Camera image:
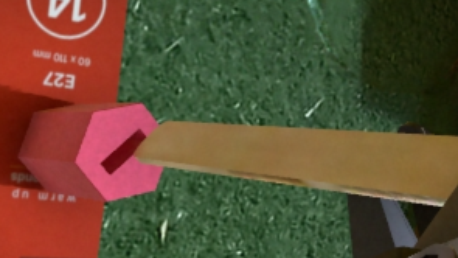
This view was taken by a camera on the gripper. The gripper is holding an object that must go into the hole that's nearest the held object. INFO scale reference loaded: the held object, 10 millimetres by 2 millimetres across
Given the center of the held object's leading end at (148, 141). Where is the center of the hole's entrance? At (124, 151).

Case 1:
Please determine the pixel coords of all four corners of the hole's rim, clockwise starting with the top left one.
(99, 163), (139, 128), (149, 140), (109, 175)

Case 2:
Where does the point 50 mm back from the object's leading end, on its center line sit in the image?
(265, 153)

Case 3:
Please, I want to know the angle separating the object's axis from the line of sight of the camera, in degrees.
22 deg

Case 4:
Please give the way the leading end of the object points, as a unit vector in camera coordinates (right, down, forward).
[-0.57, 0.05, 0.82]

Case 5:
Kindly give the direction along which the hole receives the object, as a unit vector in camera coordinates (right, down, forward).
[-0.58, 0.07, 0.81]

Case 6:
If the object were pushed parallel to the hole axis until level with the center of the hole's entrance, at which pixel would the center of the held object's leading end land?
(118, 140)

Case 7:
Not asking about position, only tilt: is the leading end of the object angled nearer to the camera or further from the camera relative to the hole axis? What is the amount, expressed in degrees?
Further, 1 deg

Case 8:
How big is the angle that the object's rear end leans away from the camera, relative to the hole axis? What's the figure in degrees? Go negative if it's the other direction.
-1

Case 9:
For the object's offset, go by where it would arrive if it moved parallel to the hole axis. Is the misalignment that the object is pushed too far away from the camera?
No

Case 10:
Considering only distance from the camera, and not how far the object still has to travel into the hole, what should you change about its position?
Move it farther from the camera

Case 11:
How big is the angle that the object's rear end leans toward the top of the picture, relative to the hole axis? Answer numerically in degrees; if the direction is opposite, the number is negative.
-1

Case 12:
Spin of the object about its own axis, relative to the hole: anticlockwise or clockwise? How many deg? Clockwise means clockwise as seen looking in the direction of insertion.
Anticlockwise, 6 deg

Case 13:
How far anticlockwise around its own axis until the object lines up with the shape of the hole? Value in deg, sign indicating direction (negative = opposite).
-6

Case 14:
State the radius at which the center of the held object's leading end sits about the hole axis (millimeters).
3.0 mm

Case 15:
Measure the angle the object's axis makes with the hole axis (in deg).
1 deg
